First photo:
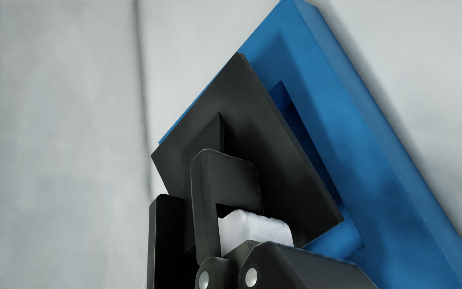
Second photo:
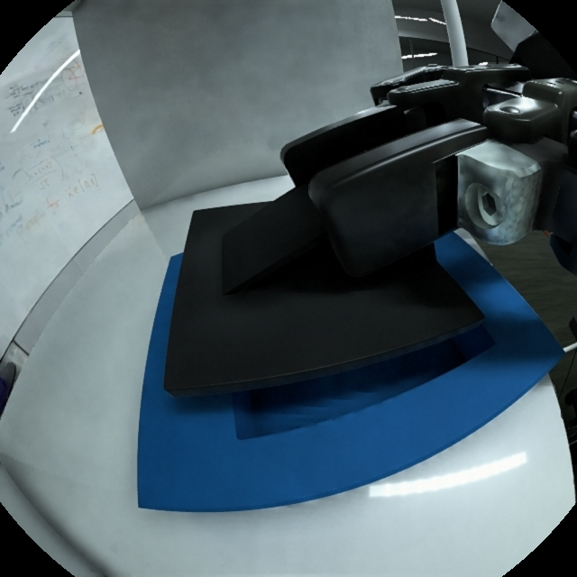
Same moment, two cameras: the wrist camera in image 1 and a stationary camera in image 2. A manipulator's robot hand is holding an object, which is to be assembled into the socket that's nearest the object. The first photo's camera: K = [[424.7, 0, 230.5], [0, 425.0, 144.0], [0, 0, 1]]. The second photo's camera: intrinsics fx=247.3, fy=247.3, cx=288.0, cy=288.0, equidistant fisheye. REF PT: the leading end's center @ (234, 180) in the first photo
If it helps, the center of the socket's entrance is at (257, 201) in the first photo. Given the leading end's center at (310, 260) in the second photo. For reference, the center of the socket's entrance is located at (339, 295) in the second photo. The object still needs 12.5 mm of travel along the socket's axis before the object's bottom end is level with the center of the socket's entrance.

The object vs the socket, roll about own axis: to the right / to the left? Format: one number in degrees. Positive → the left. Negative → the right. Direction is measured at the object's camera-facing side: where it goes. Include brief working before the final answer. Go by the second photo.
Across its leading end, its midline runs from (184, 279) to (412, 249)
Matched to the socket, that would run from (184, 279) to (412, 249)
So it's rolled about 0°
Answer: 0
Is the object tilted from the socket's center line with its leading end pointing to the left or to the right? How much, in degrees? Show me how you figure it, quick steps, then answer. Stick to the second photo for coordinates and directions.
Leading end at (310, 260)
20 mm back along its center line: (314, 190)
If it were straight, that would be at (298, 191)
The difference has a component of 15.7 px to the right
At about 4.49 px/mm, that's 15.7 / 4.49 = 3.5 mm
Its tail end leans asin(3.5 / 20) = 10° that way, so its leading end points to the left
Answer: left, 10°
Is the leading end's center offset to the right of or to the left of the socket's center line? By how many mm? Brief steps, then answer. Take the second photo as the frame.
Leading end at (310, 260), socket at (339, 295)
Gap along the axis ≈ 12.5 mm
Pushed straight in, it lands at (315, 293)
Its miss has a component of 24.1 px to the left
Scale that way ≈ 3.35 px/mm
Offset = 24.1 / 3.35 = 7.2 mm
Answer: left, 7.2 mm
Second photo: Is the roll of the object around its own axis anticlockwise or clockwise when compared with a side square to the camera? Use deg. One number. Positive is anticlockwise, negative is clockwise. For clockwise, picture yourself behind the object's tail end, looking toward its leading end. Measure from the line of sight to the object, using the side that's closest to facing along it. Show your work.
Across its leading end, its midline runs from (184, 279) to (412, 249)
Square to the camera, that would run from (193, 255) to (427, 271)
So it's rolled about 18° anticlockwise
Answer: 18
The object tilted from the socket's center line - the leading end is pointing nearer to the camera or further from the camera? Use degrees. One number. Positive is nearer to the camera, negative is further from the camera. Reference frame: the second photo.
1
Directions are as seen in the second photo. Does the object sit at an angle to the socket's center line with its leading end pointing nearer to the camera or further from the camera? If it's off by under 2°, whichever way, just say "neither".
neither
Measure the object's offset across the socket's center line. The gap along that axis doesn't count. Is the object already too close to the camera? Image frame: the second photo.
No
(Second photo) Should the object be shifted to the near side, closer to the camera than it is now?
Yes
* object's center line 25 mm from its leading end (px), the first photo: (182, 189)
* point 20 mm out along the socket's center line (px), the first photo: (218, 200)
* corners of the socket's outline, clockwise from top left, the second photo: (225, 261), (386, 219), (496, 344), (237, 440)
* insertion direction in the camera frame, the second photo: [0.18, 0.71, 0.68]
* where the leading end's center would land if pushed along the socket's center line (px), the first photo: (257, 182)
